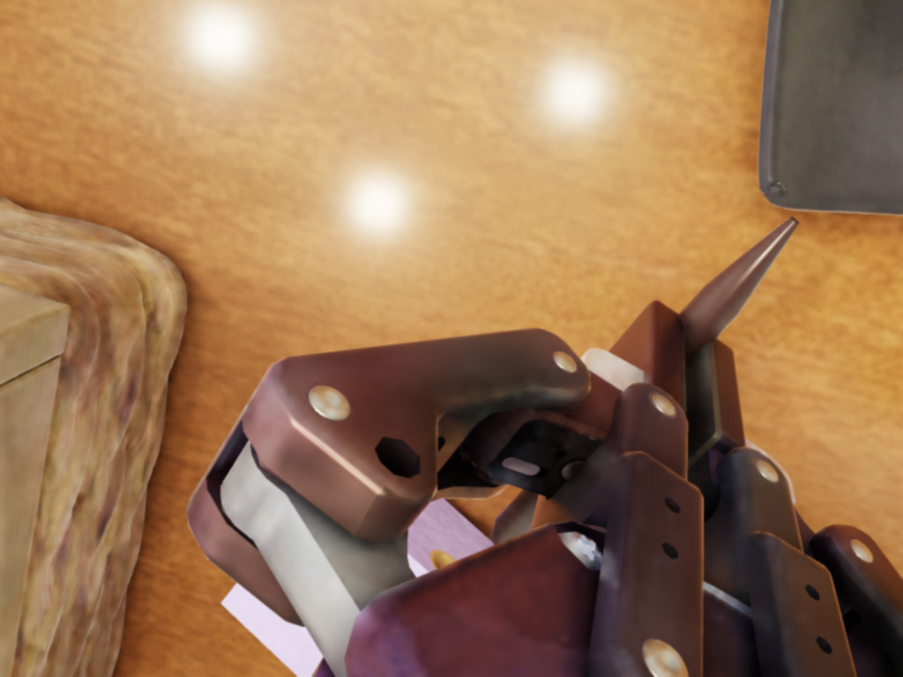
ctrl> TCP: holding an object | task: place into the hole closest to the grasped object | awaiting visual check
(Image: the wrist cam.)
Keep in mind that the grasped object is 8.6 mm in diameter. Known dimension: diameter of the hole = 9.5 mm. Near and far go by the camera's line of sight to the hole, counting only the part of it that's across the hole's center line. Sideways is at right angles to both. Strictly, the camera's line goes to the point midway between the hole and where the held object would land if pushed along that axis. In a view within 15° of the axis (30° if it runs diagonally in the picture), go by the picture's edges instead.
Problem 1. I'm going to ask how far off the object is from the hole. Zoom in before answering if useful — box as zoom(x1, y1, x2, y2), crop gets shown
zoom(390, 450, 590, 650)
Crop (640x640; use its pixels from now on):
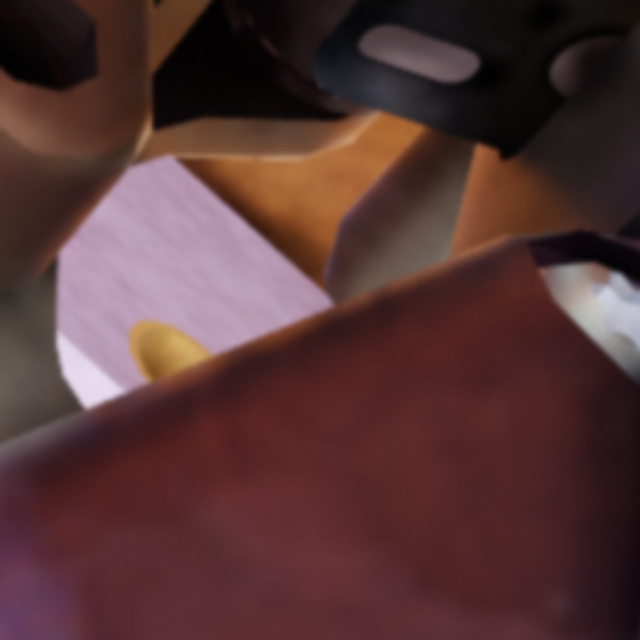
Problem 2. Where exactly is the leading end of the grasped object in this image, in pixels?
(352, 292)
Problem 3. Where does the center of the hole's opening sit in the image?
(186, 375)
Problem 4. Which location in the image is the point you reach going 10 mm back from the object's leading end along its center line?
(425, 213)
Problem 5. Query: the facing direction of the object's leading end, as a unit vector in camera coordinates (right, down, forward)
[-0.51, 0.69, 0.52]
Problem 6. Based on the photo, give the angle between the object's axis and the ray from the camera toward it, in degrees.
51.4 degrees
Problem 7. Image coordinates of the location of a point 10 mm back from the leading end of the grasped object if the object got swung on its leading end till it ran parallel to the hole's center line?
(436, 199)
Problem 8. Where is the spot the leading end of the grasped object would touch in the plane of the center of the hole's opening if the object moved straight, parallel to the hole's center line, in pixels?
(217, 444)
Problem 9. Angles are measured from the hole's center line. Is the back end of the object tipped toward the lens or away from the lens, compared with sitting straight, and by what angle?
Toward the lens, 14.8°
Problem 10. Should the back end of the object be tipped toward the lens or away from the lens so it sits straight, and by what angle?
Away from the lens, 14.8°
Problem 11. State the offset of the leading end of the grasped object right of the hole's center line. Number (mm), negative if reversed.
+5
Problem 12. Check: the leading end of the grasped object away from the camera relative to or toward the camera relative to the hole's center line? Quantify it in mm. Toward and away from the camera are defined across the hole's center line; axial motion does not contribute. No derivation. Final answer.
toward, 5 mm
